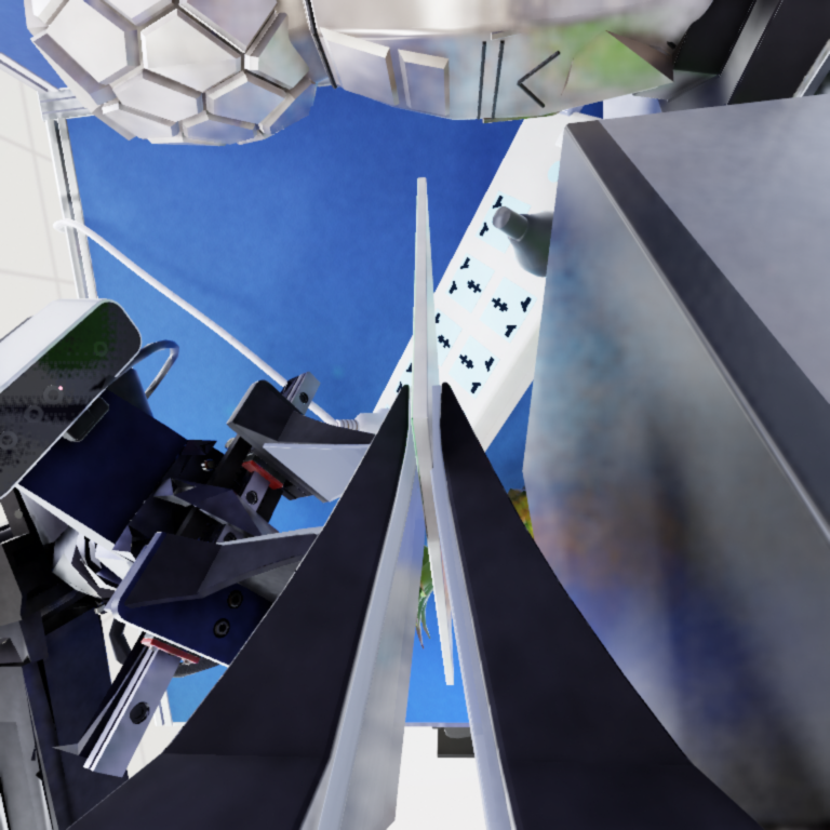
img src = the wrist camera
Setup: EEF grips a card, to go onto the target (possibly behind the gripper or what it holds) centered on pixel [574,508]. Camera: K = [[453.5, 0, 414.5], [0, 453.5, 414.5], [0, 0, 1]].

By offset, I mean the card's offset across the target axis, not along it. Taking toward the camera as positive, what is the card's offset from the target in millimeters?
-5.2 mm
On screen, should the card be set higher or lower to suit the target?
lower
